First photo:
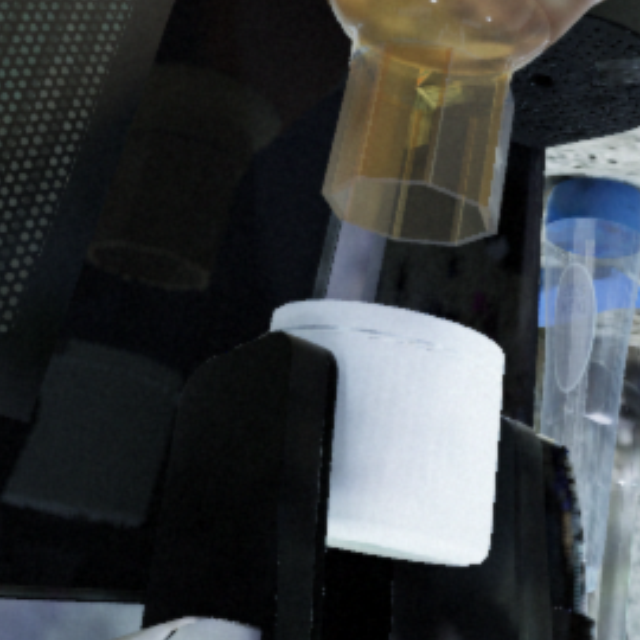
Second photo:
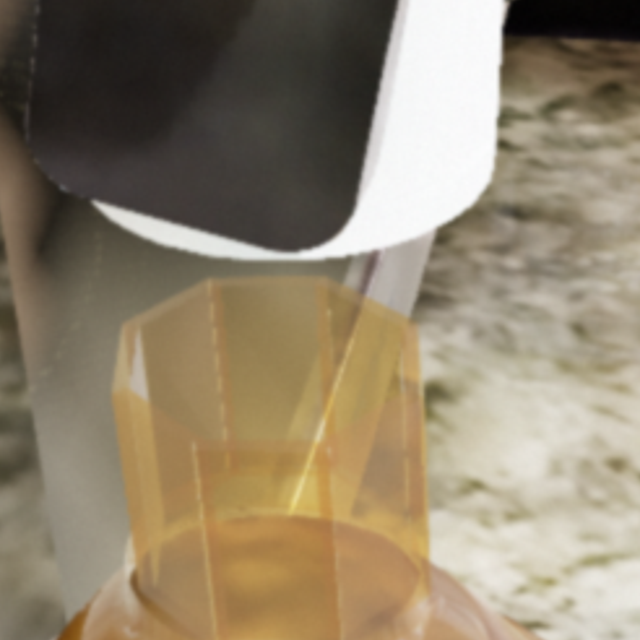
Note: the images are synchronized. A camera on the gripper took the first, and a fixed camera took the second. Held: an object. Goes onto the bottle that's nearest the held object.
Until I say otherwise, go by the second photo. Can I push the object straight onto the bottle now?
No. Shift the object 2 mm left and 1 mm towards the camera. Then push it straight on.
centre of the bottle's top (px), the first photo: (409, 213)
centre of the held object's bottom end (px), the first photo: (387, 337)
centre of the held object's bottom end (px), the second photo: (277, 157)
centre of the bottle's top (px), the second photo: (262, 357)
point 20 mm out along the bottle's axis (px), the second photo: (244, 151)
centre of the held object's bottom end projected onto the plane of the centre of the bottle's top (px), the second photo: (292, 348)
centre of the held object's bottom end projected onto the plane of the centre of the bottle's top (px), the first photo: (411, 206)
